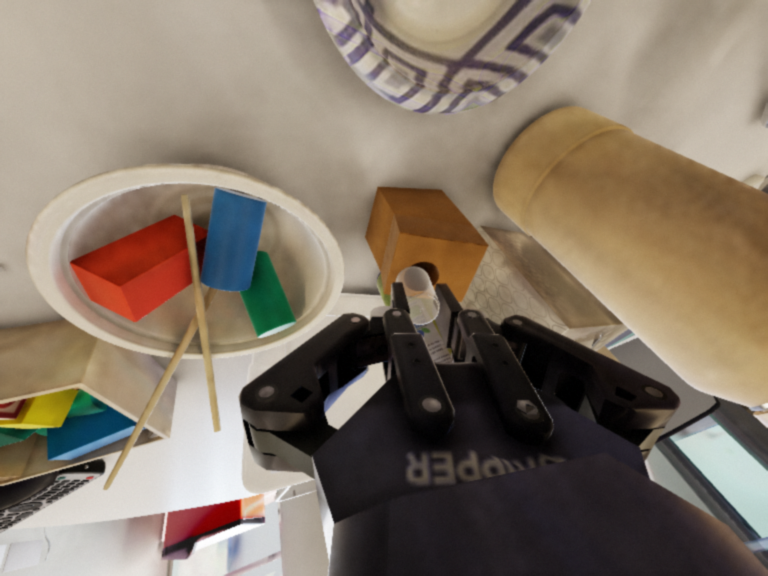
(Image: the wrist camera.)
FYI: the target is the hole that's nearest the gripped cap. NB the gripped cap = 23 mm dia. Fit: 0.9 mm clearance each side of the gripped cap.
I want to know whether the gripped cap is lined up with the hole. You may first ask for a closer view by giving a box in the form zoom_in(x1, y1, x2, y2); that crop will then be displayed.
zoom_in(380, 240, 480, 340)
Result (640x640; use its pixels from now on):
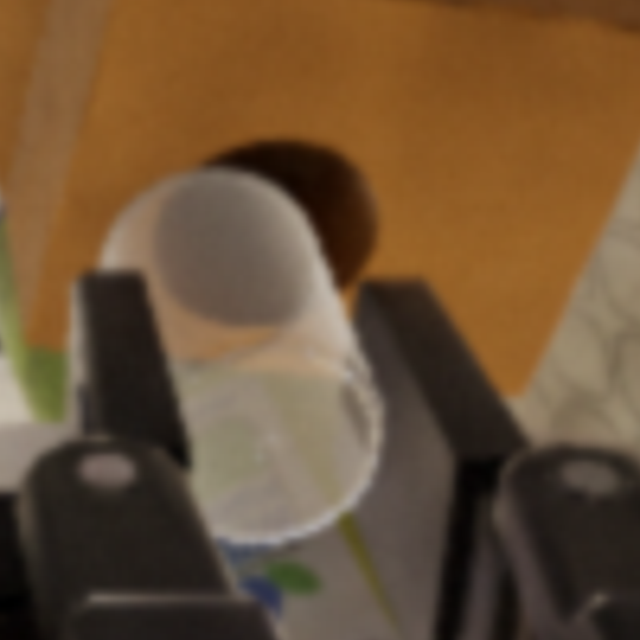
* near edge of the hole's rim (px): [238, 146]
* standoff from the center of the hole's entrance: 5 mm
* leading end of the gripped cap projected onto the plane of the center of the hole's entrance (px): [200, 243]

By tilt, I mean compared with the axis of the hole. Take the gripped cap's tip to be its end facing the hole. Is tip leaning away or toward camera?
away
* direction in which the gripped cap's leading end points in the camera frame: [-0.05, -0.44, 0.90]
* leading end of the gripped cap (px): [208, 270]
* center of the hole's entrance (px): [265, 237]
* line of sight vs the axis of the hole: 37°
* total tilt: 11°
